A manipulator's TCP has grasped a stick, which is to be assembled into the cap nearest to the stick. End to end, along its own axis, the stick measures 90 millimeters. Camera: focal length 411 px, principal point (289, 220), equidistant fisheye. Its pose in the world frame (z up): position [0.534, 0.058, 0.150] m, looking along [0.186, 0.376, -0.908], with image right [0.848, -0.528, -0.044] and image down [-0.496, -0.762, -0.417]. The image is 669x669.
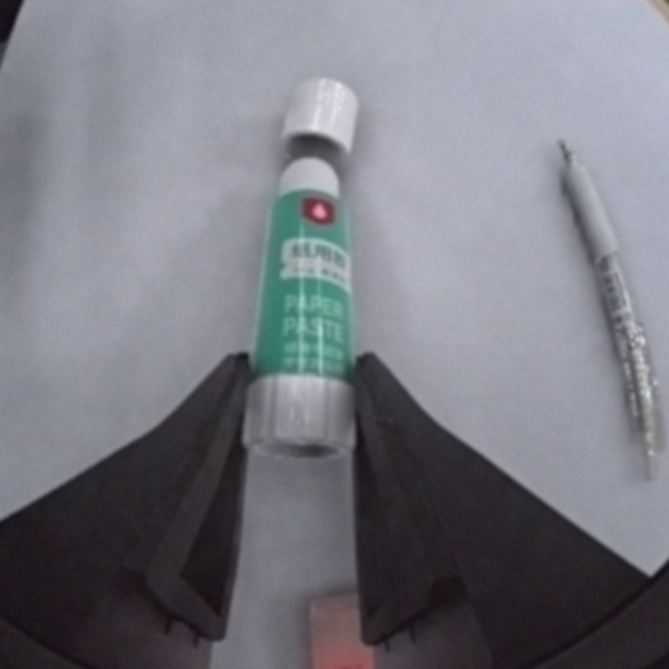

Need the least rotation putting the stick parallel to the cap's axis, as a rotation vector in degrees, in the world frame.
[13, -13, -9]

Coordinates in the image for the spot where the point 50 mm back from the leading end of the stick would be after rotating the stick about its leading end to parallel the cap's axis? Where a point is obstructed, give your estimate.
(277, 318)

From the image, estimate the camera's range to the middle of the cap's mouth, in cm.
14.7 cm

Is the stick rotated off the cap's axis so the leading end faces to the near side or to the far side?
Far side

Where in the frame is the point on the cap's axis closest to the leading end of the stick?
(308, 175)

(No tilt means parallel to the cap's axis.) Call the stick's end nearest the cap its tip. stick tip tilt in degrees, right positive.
-7

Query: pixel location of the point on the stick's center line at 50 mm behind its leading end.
(305, 302)

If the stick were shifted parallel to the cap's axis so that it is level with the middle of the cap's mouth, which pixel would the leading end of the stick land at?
(315, 153)

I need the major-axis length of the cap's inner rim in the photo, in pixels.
58 px

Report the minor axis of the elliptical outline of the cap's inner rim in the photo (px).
32 px

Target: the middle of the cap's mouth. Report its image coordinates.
(314, 151)

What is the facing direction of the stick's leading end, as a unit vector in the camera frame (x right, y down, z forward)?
[0.06, -0.73, 0.68]

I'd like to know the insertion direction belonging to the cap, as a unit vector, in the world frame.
[0.70, 0.72, 0.00]

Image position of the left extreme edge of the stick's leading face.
(284, 173)

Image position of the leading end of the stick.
(309, 177)

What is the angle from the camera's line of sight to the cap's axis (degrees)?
56 deg

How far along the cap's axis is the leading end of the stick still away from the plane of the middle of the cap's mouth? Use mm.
10 mm

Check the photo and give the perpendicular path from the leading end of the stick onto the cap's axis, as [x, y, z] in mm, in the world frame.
[-0.3, 0.3, 1.0]

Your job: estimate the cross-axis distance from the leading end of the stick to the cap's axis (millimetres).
1 mm
